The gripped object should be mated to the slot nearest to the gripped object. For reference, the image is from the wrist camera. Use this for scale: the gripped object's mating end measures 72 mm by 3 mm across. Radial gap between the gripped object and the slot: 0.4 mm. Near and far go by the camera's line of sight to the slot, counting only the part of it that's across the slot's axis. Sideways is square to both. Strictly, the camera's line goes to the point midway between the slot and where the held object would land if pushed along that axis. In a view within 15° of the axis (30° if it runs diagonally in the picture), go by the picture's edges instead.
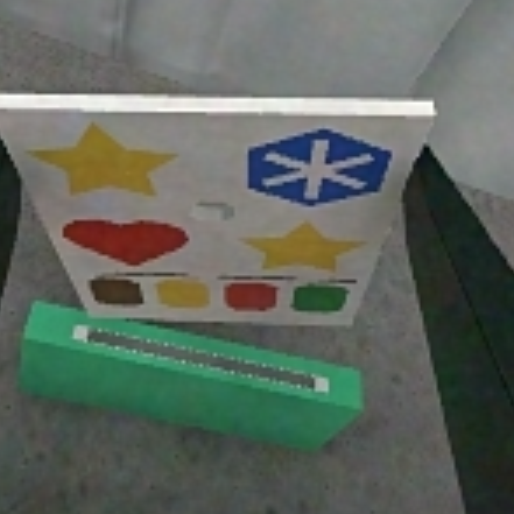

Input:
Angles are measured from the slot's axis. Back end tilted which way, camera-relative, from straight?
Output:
Toward the camera.
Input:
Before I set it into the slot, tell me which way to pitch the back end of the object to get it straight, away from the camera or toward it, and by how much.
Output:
Away from the camera by 12°
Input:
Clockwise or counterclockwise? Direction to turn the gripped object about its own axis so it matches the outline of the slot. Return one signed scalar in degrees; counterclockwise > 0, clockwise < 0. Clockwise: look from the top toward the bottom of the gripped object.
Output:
-5
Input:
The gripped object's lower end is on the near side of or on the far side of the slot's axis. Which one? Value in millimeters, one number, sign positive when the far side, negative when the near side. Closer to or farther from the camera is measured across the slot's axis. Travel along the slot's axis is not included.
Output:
-1.7
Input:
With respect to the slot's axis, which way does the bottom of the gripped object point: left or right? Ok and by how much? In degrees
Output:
Right, 10°
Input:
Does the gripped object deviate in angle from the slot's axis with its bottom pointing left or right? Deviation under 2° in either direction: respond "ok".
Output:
Right
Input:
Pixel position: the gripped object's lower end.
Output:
(218, 316)
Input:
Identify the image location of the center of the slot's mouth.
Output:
(202, 359)
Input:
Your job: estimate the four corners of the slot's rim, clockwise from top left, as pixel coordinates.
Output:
(89, 328), (315, 376), (315, 389), (86, 340)
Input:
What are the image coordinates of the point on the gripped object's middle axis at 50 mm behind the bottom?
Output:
(214, 241)
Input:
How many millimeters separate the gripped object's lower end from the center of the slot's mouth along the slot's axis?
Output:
Can't tell exactly from this far: probably 17 to 42 mm. A closer look would help.
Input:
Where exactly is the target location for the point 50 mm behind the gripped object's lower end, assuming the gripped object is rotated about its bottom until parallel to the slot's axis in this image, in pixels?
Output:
(269, 226)
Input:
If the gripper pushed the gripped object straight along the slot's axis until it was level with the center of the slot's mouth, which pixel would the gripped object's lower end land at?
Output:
(194, 359)
